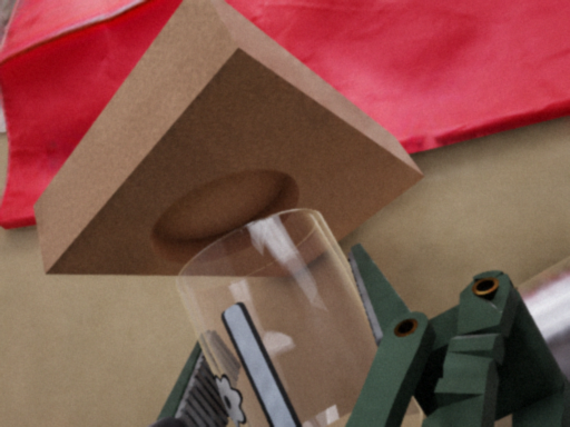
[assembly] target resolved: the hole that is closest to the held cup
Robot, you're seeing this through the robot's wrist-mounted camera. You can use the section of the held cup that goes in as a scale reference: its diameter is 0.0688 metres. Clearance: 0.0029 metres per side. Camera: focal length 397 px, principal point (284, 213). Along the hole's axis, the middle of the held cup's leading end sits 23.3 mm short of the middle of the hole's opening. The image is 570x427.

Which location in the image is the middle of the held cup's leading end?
(251, 252)
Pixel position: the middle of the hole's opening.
(229, 221)
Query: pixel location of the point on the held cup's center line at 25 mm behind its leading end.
(277, 304)
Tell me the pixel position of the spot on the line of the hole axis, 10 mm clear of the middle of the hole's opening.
(236, 238)
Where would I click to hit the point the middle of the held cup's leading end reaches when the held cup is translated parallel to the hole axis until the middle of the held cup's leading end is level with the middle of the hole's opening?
(232, 210)
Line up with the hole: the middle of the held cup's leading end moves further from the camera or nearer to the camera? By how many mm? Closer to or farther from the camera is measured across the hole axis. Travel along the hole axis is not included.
8.8 mm further
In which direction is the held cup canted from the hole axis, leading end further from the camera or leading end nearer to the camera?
nearer
